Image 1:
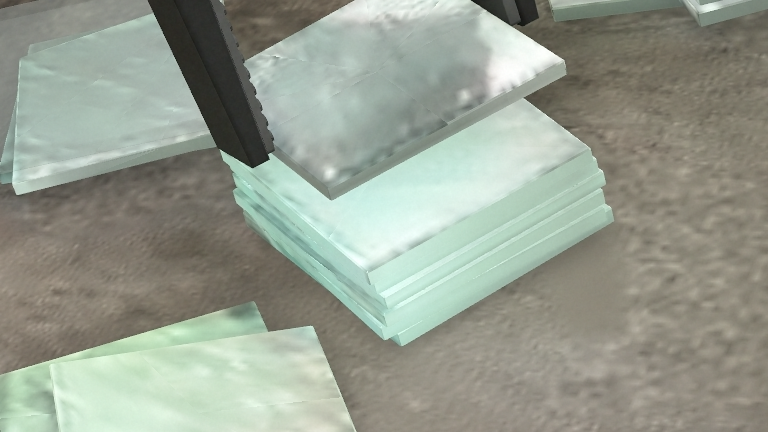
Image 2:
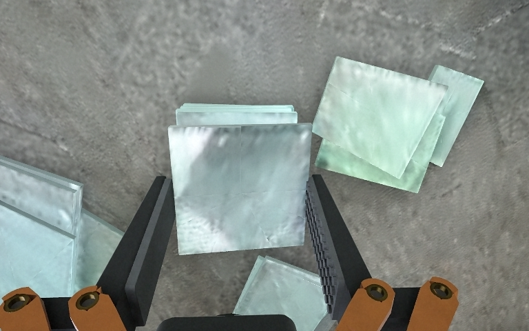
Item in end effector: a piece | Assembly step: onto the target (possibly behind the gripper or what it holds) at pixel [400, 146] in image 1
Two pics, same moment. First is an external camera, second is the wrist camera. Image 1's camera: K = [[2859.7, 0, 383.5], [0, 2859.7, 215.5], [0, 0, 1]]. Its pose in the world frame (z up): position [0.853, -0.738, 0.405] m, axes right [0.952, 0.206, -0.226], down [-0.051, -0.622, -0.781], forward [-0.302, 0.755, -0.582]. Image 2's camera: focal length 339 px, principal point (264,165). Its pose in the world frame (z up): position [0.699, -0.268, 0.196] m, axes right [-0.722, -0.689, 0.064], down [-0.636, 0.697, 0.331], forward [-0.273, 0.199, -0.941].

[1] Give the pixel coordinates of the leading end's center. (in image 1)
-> (379,84)
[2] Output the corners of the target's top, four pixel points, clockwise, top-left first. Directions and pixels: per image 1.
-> (218,146), (434,31), (591,145), (361,273)
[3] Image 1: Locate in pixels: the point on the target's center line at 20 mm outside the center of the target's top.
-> (380,77)
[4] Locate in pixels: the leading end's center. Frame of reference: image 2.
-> (241,191)
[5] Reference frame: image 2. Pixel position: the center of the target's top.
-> (239,177)
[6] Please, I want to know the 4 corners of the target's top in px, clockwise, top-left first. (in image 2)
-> (175,112), (300,112), (294,233), (185,235)
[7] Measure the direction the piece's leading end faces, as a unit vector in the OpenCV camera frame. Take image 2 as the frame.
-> [-0.04, -0.38, 0.92]
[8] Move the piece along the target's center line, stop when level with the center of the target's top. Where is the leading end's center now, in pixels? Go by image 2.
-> (241,177)
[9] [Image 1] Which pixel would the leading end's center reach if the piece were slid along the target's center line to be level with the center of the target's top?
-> (397,147)
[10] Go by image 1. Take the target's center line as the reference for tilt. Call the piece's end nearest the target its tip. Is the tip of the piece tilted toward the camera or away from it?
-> toward
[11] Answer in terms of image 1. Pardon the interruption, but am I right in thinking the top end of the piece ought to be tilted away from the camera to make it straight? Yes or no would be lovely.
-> No
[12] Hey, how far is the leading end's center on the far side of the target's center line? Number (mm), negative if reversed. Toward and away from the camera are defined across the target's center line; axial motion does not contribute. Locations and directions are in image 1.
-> -0.2
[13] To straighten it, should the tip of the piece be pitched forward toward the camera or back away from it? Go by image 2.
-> The tip should be pitched back away from the camera.
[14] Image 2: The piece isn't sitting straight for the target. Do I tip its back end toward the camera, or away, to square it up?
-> Toward
